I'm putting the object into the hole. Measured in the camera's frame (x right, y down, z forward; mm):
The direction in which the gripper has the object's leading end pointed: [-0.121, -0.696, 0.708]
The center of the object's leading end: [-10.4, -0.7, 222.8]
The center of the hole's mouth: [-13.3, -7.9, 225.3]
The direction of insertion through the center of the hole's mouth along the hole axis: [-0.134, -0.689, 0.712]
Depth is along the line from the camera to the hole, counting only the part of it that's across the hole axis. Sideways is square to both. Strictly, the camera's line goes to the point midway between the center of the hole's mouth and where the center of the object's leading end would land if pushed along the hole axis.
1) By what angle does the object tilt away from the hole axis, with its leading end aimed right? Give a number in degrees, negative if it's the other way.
1
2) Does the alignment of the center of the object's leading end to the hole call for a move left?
Yes
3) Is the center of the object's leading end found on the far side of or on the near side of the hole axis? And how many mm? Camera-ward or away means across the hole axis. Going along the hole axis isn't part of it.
Far side, 3.5 mm
